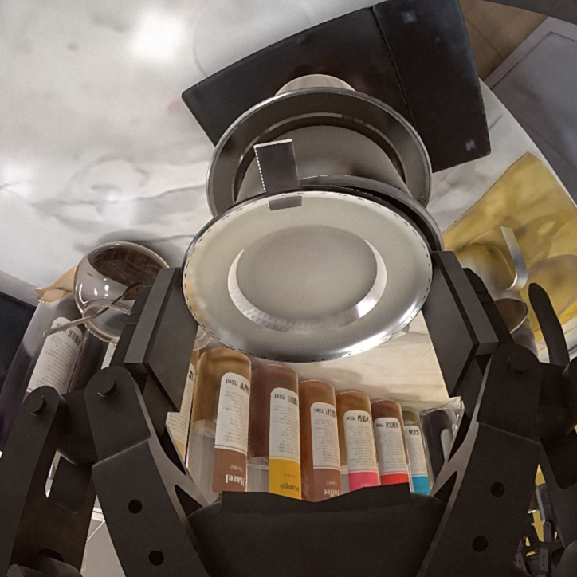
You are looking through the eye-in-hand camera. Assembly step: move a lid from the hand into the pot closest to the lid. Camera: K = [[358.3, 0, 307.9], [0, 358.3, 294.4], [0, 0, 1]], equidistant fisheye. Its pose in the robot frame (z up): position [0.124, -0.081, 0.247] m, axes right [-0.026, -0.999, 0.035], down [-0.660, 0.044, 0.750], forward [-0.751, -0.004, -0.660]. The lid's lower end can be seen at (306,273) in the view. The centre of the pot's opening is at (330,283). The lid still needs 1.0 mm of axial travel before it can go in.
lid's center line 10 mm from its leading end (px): (308,299)
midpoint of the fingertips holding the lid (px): (307,279)
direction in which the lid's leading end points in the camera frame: [-0.04, -0.76, 0.65]
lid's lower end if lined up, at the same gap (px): (330,285)
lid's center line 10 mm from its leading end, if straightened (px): (307,299)
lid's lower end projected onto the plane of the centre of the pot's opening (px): (306,271)

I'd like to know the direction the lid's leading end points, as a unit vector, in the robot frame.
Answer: [0.01, 0.01, -1.00]

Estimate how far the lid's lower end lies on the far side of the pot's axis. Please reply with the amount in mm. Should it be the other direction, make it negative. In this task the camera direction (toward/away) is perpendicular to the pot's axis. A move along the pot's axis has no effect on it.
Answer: -5.9

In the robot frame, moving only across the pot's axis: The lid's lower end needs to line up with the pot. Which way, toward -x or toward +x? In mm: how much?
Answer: 5.6 mm -x

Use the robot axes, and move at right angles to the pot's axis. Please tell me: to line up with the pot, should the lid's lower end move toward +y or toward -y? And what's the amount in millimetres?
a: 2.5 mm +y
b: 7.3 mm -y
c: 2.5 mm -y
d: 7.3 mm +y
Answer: b

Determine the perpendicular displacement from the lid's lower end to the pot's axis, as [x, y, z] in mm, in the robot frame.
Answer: [-5.6, -7.3, 0.0]
